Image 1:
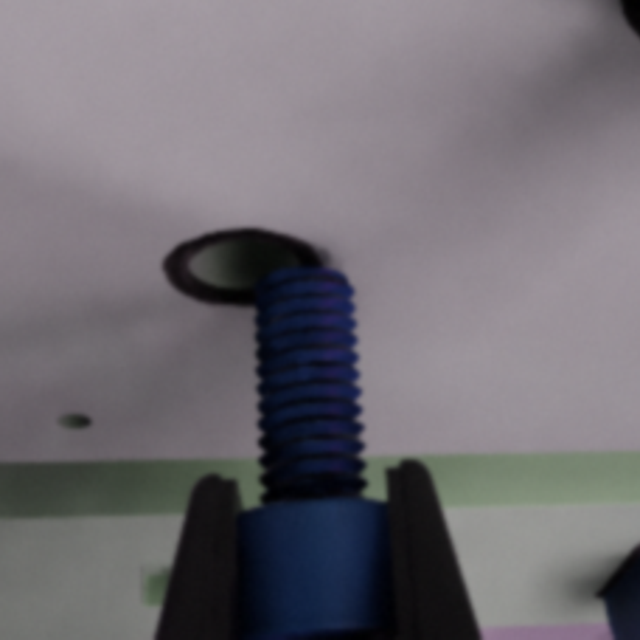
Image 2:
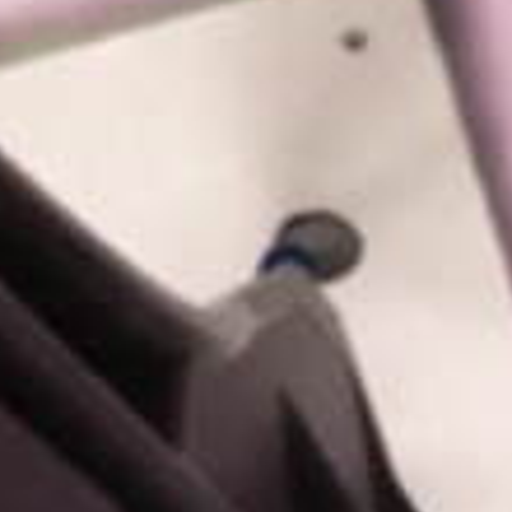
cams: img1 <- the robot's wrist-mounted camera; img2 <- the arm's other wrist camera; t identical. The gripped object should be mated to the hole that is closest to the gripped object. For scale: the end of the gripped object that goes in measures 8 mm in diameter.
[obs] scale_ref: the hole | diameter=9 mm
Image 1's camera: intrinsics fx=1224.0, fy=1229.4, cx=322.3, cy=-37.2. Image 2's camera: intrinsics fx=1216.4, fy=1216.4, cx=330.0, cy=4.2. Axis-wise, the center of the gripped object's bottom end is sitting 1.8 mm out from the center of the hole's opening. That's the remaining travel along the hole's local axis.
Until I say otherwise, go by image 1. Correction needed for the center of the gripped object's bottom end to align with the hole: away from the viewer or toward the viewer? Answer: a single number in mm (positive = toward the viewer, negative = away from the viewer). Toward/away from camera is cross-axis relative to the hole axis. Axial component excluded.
-0.5

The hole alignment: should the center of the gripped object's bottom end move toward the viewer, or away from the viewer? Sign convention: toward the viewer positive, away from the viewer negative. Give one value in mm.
-0.5

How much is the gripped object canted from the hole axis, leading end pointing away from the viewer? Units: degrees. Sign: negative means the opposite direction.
-9.4

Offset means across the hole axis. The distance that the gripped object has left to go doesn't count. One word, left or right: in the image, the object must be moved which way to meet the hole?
left

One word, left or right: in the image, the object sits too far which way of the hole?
right

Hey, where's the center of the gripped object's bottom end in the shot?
(303, 284)

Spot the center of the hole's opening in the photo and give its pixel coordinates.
(243, 269)

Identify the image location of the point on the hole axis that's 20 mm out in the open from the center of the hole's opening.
(247, 528)

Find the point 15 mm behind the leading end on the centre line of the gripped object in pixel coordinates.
(314, 485)

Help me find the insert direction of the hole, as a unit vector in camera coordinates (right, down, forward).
[-0.06, -0.73, 0.68]

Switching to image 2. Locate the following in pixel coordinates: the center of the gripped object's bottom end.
(287, 268)

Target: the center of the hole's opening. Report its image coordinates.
(317, 247)

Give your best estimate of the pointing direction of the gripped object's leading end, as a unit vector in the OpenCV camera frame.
[0.10, -0.25, 0.96]

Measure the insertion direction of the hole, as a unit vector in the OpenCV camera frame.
[0.03, -0.39, 0.92]

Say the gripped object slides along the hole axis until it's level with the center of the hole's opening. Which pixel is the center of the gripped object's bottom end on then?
(288, 261)

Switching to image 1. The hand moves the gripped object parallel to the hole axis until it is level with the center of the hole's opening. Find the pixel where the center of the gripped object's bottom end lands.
(302, 263)
